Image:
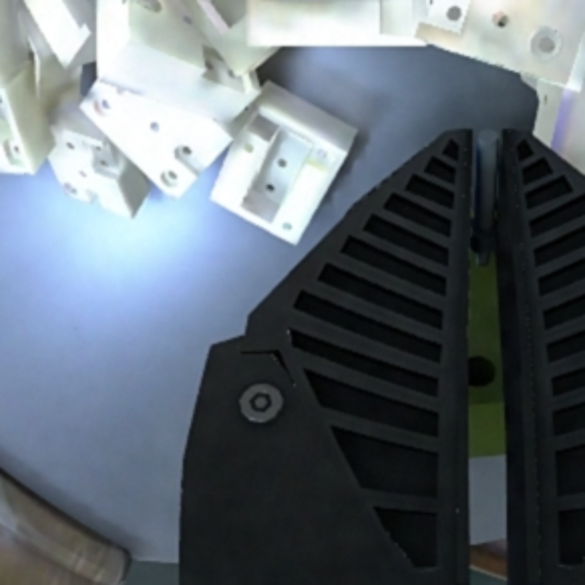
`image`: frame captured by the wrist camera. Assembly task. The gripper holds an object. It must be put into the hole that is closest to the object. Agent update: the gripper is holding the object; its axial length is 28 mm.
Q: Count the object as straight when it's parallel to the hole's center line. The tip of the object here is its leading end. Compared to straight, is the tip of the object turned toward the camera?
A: No
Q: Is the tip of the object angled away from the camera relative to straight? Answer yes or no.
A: yes
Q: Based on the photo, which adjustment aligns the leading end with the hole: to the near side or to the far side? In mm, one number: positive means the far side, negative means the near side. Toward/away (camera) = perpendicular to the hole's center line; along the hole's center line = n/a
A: -6.9
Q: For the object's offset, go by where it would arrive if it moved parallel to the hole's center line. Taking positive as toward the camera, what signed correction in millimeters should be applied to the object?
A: +6.9 mm
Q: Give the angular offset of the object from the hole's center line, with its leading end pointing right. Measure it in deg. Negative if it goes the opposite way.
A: 0
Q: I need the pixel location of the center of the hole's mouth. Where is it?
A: (477, 371)
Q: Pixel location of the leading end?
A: (482, 260)
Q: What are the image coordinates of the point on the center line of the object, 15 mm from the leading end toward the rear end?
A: (485, 200)
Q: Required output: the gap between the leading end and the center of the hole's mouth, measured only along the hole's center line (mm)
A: 24.6
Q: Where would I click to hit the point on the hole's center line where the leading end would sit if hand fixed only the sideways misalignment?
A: (482, 286)
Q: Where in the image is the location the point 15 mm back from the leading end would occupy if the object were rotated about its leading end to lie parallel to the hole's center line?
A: (485, 194)
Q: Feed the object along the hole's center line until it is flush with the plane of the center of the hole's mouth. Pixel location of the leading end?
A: (478, 346)
